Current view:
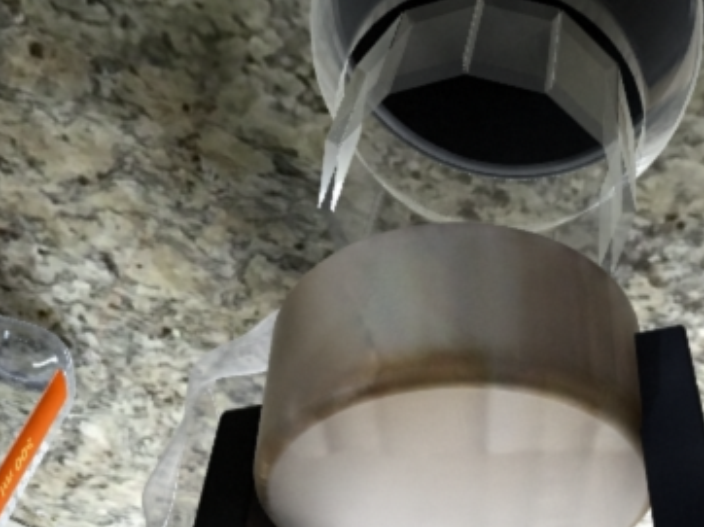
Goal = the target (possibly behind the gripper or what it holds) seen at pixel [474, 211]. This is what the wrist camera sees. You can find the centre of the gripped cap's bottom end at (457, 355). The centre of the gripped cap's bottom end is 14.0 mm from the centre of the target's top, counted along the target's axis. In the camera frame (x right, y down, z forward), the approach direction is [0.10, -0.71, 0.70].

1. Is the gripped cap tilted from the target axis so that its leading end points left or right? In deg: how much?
left, 8°

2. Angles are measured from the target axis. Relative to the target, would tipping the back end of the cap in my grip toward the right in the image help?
No

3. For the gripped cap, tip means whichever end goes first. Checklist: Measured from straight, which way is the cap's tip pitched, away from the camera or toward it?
The tip is pitched 7° toward the camera.

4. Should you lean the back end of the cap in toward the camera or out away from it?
toward

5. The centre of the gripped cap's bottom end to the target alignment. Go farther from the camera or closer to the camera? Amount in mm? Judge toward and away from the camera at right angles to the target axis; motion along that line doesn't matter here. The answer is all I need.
closer, 14 mm

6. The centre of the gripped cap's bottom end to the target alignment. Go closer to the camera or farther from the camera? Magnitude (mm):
closer, 14 mm

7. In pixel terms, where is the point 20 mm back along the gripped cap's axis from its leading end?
(458, 480)

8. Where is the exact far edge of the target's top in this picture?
(454, 329)

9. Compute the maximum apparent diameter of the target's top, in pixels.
317 px

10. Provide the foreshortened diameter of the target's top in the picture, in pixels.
265 px

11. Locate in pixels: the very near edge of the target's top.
(500, 62)

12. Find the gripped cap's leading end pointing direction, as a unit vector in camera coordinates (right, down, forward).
[-0.02, -0.80, 0.60]

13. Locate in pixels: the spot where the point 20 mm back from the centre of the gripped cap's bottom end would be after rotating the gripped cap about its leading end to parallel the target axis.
(438, 466)

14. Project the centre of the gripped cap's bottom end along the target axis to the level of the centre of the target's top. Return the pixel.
(468, 291)

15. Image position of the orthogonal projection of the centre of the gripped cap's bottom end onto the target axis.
(463, 274)
